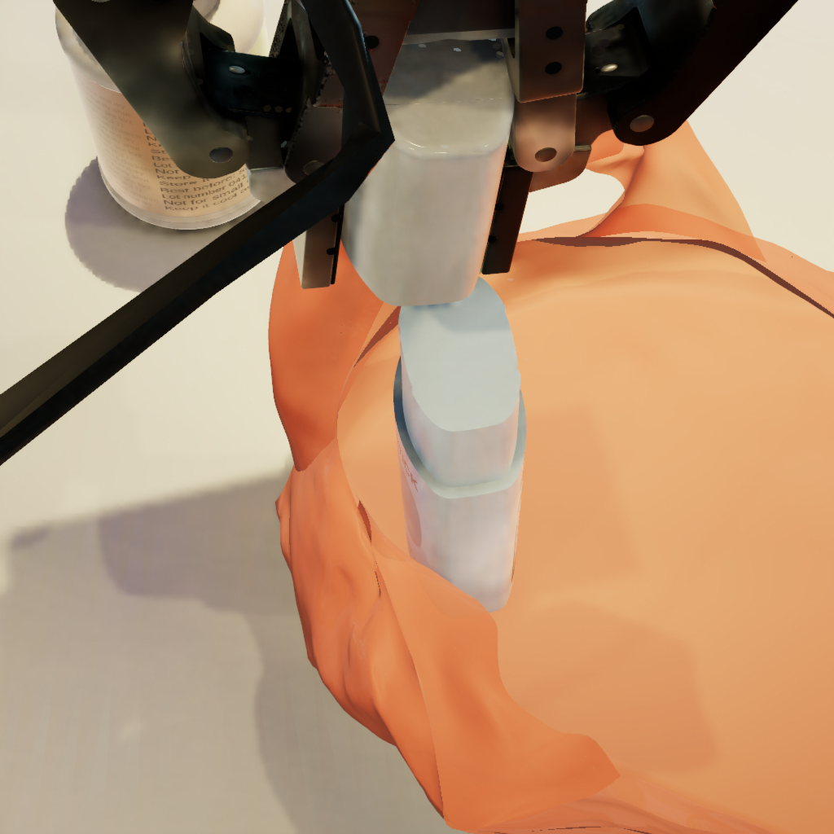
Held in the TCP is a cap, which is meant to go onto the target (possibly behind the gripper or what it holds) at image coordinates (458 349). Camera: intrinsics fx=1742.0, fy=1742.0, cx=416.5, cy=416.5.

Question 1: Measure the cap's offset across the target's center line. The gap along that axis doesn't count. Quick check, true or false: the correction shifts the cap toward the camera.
True

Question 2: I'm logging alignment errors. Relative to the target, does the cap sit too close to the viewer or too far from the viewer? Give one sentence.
It sits too far from the viewer.

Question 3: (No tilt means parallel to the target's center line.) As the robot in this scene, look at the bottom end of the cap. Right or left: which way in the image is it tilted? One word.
left

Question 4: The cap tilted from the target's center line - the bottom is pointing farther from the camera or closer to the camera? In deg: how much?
Closer, 5°

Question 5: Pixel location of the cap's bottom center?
[409, 218]

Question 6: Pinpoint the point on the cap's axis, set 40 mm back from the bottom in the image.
[428, 79]

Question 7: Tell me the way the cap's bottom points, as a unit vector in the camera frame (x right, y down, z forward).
[-0.10, 0.55, 0.83]

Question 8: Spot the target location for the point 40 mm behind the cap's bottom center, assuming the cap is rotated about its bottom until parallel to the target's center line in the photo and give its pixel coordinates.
[401, 92]

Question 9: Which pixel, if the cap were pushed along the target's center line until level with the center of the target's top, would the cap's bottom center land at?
[413, 303]

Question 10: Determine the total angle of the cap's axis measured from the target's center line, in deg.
9°
